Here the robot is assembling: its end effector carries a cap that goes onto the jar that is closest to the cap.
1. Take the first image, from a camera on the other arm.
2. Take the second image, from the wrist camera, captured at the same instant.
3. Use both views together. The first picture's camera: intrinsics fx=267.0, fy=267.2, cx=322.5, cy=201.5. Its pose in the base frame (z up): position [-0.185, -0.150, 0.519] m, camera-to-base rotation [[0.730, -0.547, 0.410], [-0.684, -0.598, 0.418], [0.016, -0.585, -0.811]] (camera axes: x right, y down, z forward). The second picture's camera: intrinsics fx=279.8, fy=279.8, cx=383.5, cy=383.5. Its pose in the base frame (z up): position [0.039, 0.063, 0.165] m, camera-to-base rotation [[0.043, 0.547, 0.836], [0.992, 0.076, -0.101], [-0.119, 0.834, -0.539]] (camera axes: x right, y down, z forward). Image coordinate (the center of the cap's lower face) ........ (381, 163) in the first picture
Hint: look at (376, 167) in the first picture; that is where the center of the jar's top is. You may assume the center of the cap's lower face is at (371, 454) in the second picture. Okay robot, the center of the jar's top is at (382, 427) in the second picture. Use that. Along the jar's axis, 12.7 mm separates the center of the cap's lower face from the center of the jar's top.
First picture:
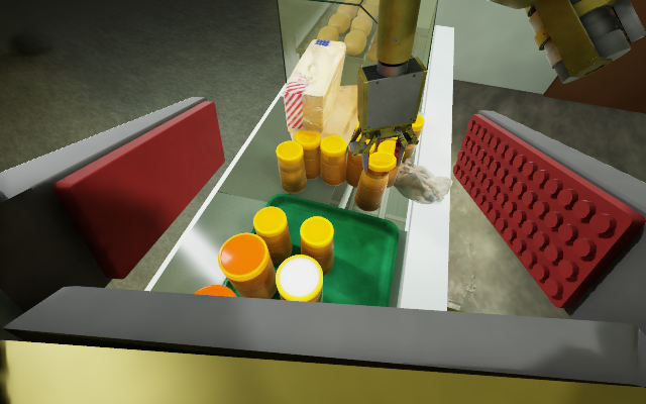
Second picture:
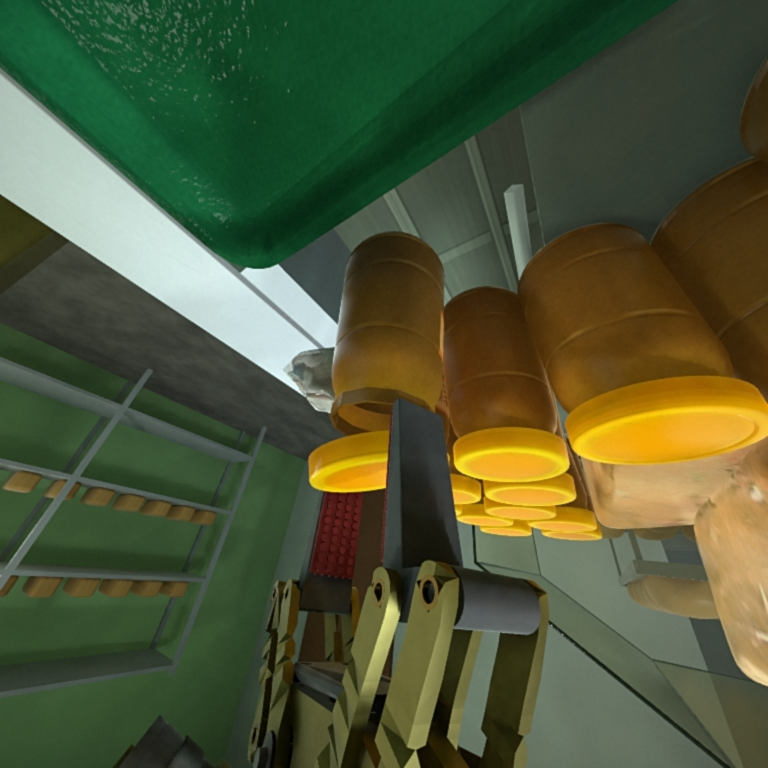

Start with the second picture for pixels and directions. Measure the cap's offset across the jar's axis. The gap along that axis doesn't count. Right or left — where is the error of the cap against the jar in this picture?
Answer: Left
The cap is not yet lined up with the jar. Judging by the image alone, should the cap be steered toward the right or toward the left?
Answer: Toward the right
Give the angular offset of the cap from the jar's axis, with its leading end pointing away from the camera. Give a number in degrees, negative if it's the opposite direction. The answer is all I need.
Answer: 0
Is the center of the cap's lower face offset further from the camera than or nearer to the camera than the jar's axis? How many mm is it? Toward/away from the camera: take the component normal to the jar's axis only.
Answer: 5.9 mm further
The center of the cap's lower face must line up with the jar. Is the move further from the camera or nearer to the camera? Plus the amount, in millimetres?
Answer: 5.9 mm nearer
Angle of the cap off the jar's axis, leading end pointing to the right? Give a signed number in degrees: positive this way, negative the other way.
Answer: -15
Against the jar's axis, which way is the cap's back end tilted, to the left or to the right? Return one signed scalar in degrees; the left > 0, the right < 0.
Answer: -15
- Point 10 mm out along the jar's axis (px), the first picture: (377, 164)
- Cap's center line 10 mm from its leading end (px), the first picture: (381, 159)
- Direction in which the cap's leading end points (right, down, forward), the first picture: [0.13, 0.74, 0.66]
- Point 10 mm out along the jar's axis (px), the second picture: (379, 446)
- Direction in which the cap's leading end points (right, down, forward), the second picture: [-0.14, -0.84, 0.52]
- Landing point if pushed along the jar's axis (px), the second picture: (374, 430)
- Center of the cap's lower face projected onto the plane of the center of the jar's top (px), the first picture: (380, 167)
